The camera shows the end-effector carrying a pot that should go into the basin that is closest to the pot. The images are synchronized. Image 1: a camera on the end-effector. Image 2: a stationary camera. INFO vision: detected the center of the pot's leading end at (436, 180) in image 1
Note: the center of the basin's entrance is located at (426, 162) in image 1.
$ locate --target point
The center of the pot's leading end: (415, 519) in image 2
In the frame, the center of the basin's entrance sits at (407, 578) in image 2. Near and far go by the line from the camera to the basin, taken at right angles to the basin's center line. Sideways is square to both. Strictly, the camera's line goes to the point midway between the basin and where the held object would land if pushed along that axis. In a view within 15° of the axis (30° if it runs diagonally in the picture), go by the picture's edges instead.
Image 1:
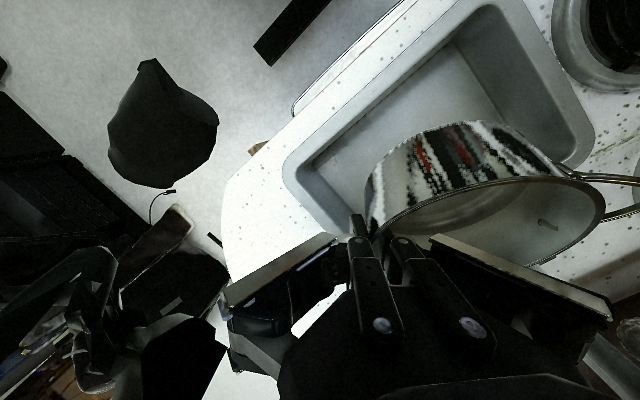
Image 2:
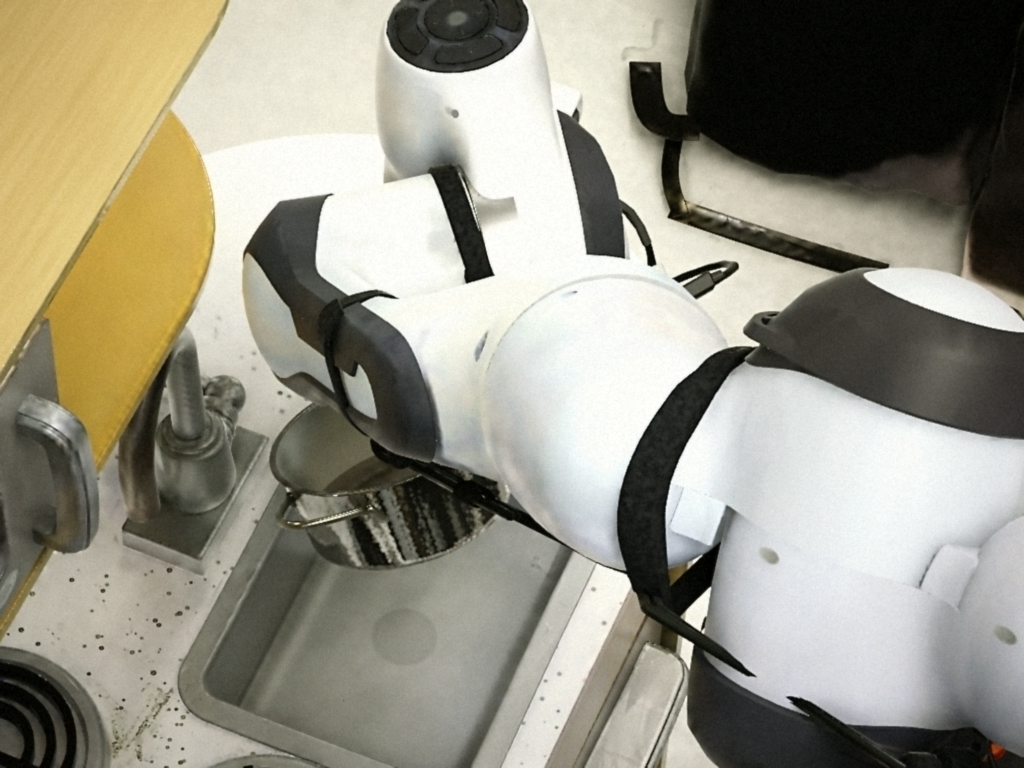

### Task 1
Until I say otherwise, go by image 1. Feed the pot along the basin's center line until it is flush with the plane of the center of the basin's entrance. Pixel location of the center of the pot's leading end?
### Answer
(417, 167)

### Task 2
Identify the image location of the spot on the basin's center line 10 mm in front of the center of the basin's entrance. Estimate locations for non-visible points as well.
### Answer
(429, 164)

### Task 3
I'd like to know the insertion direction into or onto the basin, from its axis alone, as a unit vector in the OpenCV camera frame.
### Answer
[0.09, -0.33, 0.94]

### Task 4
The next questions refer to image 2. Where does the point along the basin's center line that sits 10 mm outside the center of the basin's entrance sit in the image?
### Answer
(407, 569)

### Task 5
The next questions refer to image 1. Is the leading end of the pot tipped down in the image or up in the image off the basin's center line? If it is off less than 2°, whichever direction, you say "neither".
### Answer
up

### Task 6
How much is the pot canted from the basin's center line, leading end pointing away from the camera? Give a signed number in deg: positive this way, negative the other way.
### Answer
-22

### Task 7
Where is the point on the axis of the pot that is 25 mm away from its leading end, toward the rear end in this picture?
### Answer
(446, 205)

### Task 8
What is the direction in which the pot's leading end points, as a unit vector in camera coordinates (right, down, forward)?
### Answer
[-0.01, -0.78, 0.63]

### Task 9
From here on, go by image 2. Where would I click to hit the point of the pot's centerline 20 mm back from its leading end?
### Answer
(405, 489)

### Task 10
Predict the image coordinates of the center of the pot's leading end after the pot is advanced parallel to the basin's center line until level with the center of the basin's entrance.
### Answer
(415, 566)

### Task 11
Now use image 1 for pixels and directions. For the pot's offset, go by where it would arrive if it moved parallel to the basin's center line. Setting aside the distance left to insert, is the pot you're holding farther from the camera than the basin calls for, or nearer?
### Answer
Nearer

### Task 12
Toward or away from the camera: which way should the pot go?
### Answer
Away from the camera

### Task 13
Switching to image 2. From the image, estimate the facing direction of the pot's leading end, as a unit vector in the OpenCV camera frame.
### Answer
[0.29, 0.84, 0.46]

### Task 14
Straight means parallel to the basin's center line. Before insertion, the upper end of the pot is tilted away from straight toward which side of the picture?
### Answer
Left

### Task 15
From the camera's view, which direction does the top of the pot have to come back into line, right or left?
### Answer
Right

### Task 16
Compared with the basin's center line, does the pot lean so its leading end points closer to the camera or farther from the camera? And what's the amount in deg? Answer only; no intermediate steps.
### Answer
27° closer

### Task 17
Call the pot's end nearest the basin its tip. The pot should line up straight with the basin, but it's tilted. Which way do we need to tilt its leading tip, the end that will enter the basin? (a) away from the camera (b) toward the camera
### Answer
a

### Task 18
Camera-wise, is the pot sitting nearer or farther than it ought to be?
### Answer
farther

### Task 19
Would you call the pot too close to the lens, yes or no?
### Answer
No

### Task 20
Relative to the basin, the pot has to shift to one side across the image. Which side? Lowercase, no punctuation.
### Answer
left

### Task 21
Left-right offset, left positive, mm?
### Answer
-4.3 mm
